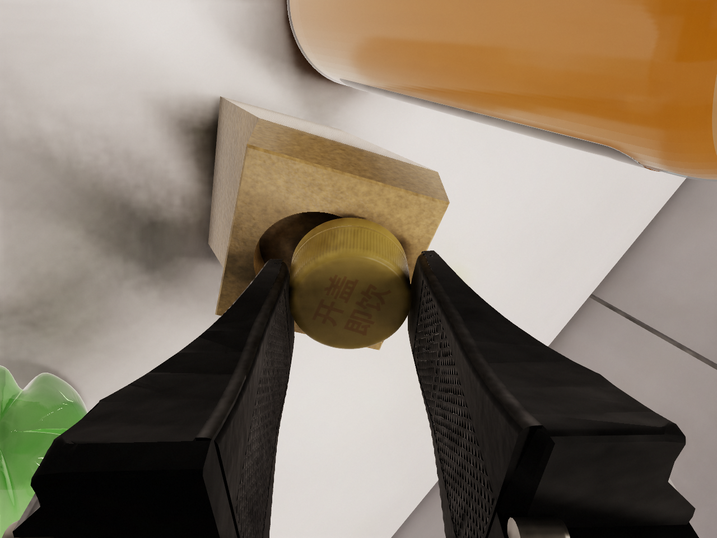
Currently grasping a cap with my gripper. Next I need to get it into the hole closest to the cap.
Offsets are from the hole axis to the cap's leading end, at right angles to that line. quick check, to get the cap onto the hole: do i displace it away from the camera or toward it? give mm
away from the camera, 2.6 mm
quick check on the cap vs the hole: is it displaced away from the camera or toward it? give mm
toward the camera, 2.6 mm
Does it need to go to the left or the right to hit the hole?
left
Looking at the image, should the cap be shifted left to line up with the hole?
Yes
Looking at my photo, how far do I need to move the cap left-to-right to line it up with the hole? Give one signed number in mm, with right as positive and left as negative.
-9.1 mm
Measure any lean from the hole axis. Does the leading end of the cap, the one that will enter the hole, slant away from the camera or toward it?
away
